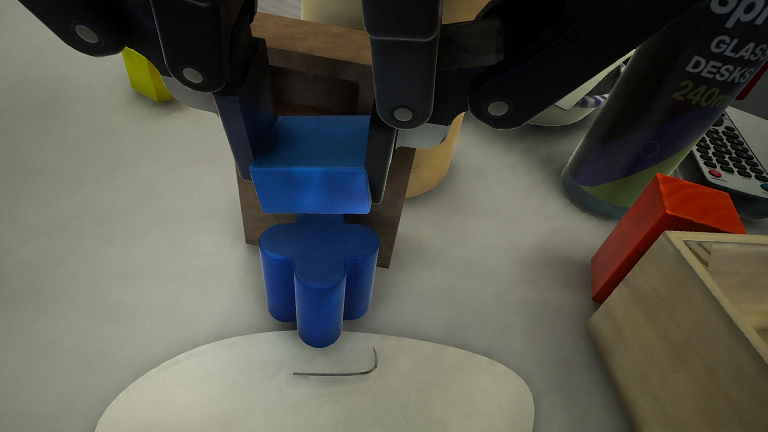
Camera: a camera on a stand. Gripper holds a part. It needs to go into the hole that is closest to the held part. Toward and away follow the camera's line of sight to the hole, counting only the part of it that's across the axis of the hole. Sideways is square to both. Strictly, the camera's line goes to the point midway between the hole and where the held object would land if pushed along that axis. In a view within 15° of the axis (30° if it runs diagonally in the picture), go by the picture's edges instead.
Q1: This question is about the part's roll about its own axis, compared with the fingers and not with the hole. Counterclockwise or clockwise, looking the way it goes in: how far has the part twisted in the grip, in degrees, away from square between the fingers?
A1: counterclockwise, 12.1 degrees
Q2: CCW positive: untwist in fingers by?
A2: -12.1°
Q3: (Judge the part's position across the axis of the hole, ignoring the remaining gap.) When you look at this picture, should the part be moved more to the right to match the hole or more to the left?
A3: left
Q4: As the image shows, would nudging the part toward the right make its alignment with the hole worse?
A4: Yes
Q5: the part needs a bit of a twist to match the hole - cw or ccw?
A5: cw
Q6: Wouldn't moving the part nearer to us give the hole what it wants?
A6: Yes
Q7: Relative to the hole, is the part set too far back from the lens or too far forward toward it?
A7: Too far back from the lens, 1.7 mm.
